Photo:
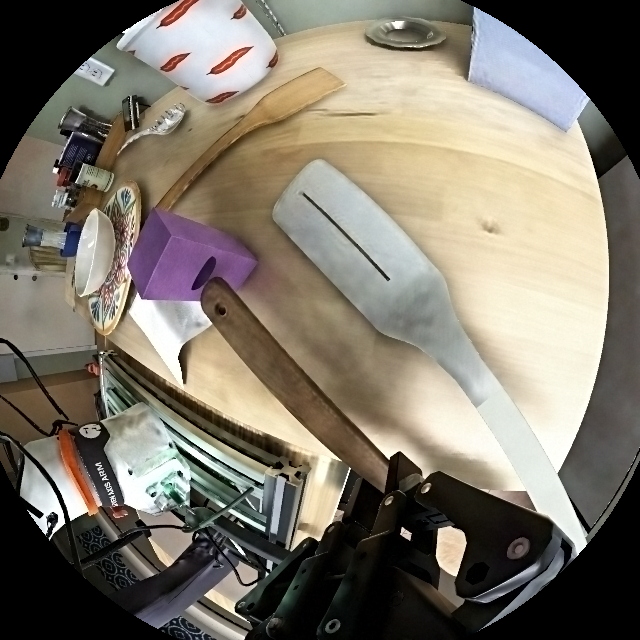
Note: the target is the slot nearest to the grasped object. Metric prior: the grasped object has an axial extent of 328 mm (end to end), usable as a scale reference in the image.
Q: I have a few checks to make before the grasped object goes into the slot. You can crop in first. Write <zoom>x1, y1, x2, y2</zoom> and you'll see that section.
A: <zoom>150, 240, 370, 460</zoom>
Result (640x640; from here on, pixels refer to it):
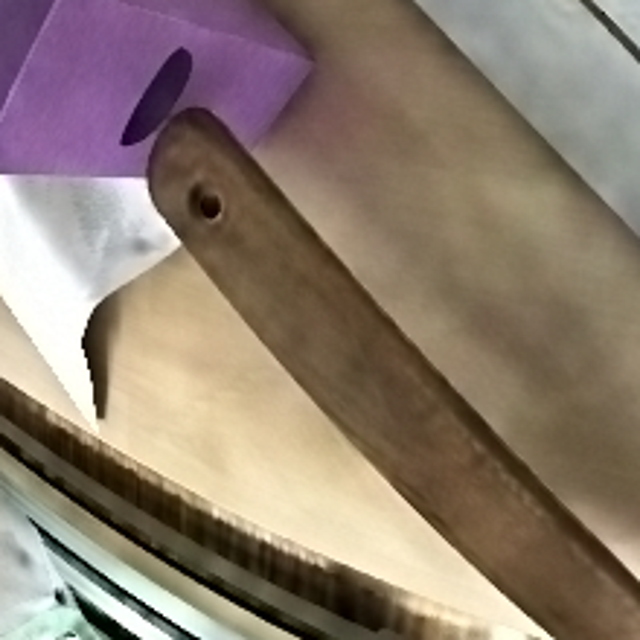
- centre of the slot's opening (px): (159, 99)
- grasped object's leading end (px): (171, 137)
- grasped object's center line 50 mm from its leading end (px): (294, 288)
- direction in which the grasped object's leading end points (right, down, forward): [-0.69, -0.68, 0.22]
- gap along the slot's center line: 8.3 mm
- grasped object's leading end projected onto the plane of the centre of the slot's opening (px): (155, 116)
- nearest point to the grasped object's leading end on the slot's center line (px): (175, 120)
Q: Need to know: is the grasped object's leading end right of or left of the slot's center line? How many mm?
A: left, 3.1 mm
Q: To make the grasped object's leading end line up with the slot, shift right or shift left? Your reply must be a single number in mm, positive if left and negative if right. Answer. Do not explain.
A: -3.1
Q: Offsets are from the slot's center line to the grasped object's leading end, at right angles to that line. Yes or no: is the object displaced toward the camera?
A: No
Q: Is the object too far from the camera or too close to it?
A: Too far from the camera, by 4.2 mm.
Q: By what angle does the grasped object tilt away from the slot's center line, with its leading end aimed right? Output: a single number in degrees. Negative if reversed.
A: -1
